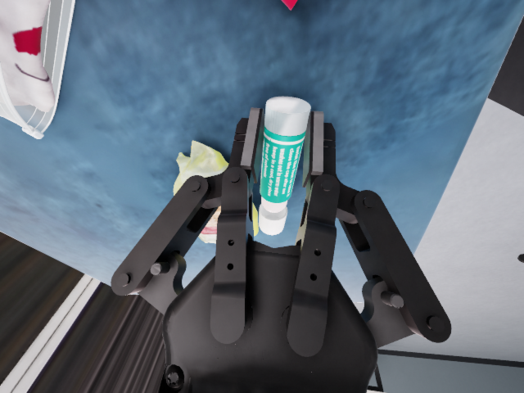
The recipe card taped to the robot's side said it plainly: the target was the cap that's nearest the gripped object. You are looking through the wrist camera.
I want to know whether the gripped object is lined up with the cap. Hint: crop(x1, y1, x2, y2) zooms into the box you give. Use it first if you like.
crop(220, 120, 340, 240)
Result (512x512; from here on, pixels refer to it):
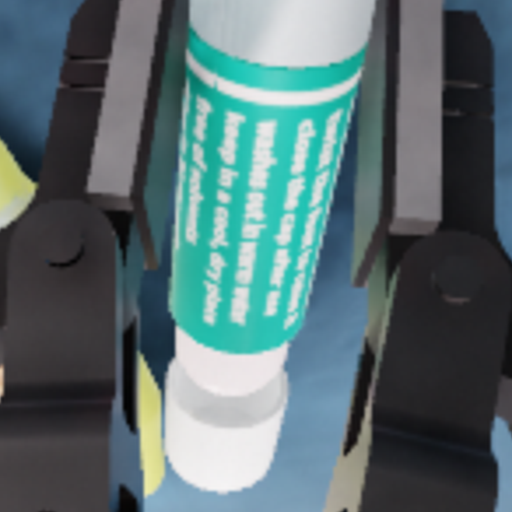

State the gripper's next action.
Shift the gripped object 1.9 mm to the far side. Then slide it straight in.

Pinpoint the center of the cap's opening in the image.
(227, 380)

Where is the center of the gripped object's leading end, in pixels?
(228, 361)

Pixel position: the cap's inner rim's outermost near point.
(222, 422)

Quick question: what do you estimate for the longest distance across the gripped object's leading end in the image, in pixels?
92 px

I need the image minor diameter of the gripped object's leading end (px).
68 px

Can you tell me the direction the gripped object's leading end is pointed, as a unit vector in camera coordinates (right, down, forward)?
[-0.06, 0.70, 0.72]

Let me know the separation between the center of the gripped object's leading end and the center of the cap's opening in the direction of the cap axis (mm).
8.2 mm

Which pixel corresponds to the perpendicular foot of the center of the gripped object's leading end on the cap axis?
(231, 354)

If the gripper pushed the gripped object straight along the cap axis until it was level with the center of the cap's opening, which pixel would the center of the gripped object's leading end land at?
(225, 387)
